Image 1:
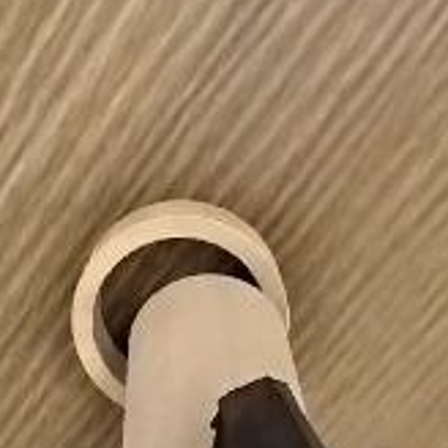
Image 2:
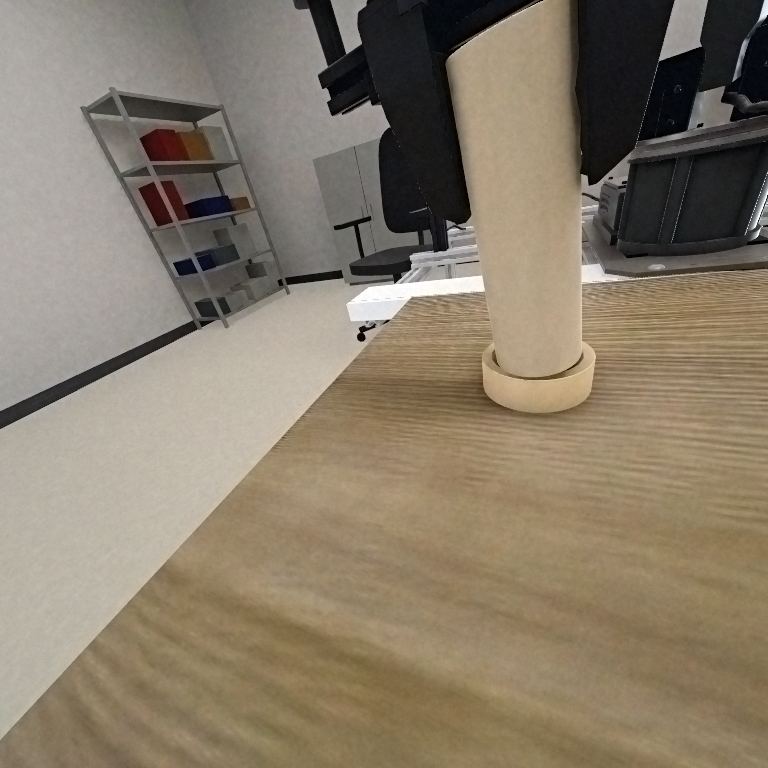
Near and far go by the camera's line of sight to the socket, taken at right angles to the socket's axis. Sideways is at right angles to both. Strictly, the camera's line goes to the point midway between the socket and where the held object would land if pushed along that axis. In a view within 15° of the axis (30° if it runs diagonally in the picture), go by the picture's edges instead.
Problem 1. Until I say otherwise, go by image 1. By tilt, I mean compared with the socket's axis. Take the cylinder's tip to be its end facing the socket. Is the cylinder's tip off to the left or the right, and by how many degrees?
The left, 1.8°
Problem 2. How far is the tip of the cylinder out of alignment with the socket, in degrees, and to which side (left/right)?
1.8 degrees, left
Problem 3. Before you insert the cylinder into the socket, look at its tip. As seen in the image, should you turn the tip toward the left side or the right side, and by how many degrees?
The right side, 1.8 degrees
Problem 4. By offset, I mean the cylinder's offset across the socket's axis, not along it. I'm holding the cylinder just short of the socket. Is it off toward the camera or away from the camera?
It's off away from the camera.
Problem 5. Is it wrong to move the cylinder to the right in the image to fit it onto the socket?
Yes
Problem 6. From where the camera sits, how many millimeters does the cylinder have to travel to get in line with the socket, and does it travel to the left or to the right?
5 mm, to the left
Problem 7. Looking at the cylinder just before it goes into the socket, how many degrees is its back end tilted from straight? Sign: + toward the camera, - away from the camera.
-8.7°
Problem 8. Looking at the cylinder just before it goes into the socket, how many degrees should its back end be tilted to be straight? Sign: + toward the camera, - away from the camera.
+8.7°
